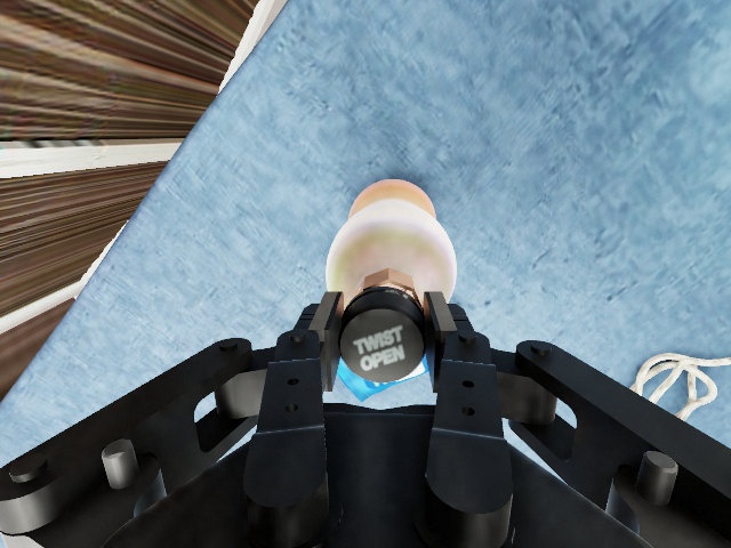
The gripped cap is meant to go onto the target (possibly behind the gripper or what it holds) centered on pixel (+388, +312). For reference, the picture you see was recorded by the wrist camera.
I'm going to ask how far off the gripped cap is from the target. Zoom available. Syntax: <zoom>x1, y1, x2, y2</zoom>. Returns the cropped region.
<zoom>310, 240, 460, 390</zoom>
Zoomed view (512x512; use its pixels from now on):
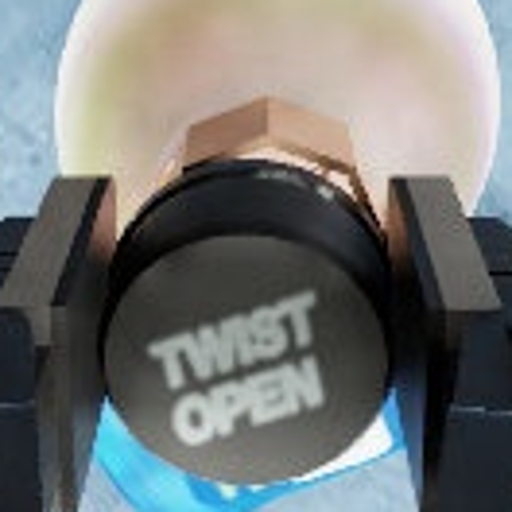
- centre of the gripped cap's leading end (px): (251, 292)
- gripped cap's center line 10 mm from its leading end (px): (250, 333)
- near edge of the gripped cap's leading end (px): (251, 157)
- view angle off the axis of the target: 25°
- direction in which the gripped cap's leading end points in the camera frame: [0.06, -0.32, 0.95]
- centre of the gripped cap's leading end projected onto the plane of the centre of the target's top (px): (251, 284)
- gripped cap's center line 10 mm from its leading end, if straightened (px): (250, 334)
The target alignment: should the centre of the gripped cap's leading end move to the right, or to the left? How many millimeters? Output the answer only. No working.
2.1 mm right
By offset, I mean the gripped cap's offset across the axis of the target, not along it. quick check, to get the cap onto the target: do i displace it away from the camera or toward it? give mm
toward the camera, 4.9 mm
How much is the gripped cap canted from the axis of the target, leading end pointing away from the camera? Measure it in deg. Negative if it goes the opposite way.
1
